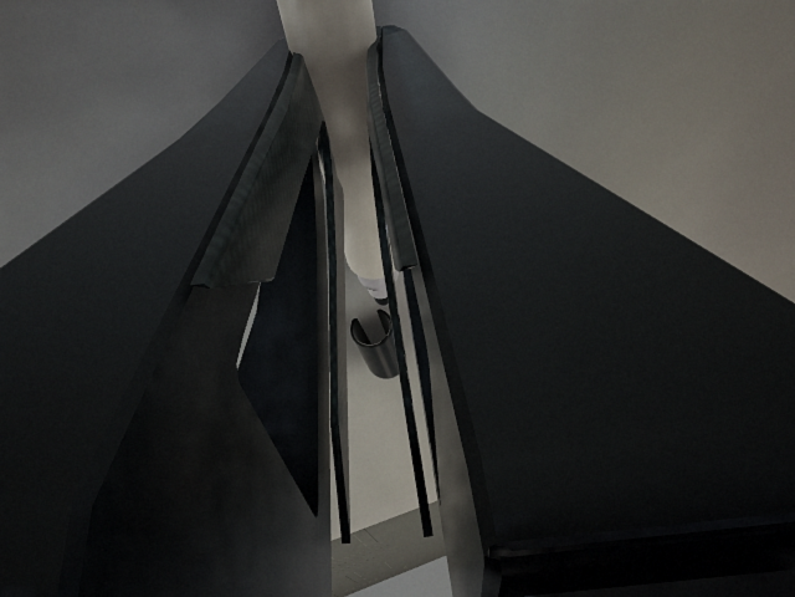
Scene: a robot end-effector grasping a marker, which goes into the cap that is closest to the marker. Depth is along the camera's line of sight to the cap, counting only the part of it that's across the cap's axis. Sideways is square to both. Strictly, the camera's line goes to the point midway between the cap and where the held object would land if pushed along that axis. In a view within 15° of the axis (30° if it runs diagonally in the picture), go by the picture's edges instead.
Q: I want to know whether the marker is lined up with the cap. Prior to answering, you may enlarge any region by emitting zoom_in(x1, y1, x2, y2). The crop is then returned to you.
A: zoom_in(280, 200, 470, 390)
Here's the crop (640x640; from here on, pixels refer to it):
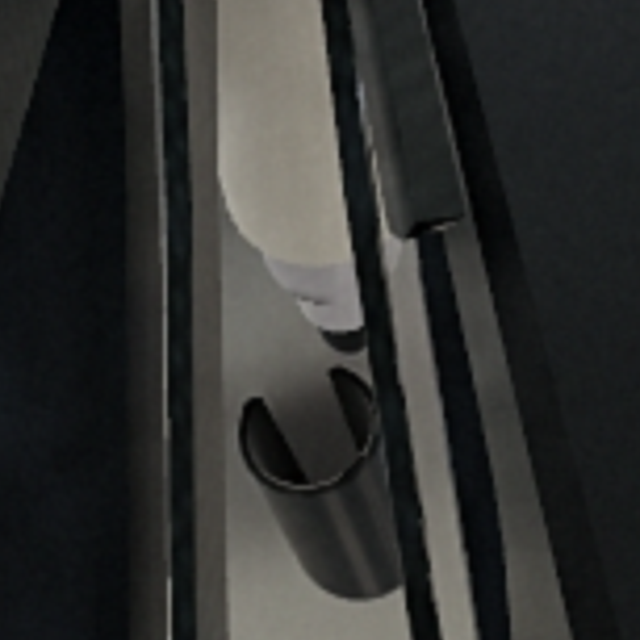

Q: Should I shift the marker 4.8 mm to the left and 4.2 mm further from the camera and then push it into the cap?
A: Not yet. Tilt the marker's back end 5° to the left and 2° further from the camera, pivoting on its leading end. Then make that move, and push it straight in.
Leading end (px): (353, 348)
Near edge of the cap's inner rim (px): (331, 477)
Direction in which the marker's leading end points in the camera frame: [0.07, 0.46, 0.88]
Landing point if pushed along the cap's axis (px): (393, 445)
